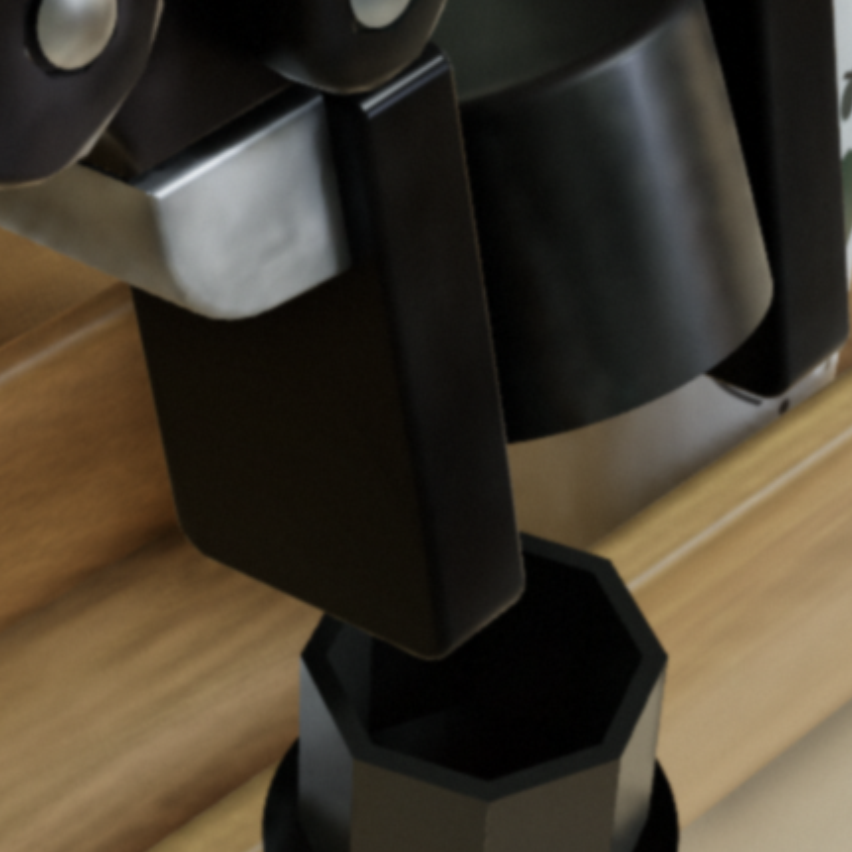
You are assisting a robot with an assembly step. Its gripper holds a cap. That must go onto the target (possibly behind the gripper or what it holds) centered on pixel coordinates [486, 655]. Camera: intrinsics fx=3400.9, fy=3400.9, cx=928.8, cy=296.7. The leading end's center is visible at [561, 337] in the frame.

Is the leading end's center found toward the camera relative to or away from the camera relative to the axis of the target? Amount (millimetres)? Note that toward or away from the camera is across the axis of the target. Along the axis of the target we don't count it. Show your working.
Leading end at [561, 337], target at [486, 655]
Gap along the axis ≈ 14.7 mm
Pushed straight on, it lands at [546, 504]
Its miss has a component of 154.5 px away from the camera
Scale that way ≈ 12.42 px/mm
Offset = 154.5 / 12.42 = 12.4 mm
=> 12.4 mm away
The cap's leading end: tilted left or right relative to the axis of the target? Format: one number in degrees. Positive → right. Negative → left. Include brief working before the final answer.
Leading end at [561, 337]
20 mm back along its center line: [463, 29]
If it were straight, that would be at [583, 80]
The difference has a component of 124.5 px left
At about 18.0 px/mm, that's 124.5 / 18.0 = 6.9 mm
Its top leans asin(6.9 / 20) = 20° that way, so its leading end points right
=> +20
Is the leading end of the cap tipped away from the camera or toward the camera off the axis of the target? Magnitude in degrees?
20° toward
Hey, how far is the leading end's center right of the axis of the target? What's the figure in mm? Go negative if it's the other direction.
+2.9
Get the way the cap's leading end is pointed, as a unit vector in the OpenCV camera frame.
[0.23, 0.88, 0.42]
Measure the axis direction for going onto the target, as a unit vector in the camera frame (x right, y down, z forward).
[-0.14, 0.72, 0.68]
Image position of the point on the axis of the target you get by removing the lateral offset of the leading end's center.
[499, 487]
